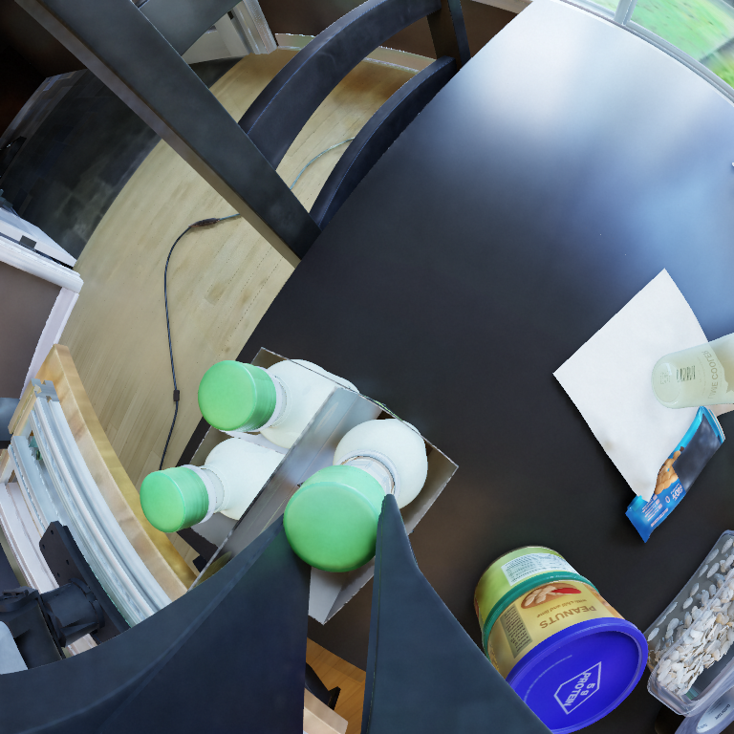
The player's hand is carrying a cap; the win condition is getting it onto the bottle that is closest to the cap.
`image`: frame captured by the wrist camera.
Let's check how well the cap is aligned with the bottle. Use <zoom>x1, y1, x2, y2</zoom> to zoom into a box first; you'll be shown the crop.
<zoom>270, 410, 420, 560</zoom>
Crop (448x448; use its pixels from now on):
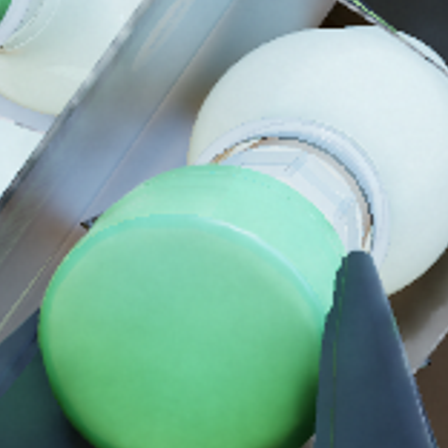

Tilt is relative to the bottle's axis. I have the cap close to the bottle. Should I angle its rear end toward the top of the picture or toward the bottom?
Top

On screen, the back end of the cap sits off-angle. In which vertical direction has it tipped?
Down

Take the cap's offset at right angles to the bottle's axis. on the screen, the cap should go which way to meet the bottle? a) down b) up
b

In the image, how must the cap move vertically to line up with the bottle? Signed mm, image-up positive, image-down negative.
+1.1 mm

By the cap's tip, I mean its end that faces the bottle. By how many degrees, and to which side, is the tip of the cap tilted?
2.0° to the left

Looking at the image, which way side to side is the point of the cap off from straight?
Left

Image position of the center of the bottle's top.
(256, 253)

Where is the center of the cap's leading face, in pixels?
(219, 293)

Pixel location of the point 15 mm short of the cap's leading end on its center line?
(186, 351)

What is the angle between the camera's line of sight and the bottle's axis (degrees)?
16.0°

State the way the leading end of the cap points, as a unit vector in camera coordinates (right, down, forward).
[0.11, 0.06, 0.99]

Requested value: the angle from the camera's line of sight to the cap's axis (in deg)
21.7°

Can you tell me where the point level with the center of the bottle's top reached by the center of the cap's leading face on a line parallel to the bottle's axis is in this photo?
(246, 262)

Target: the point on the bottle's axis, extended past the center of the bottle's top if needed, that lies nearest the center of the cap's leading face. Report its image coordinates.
(230, 282)
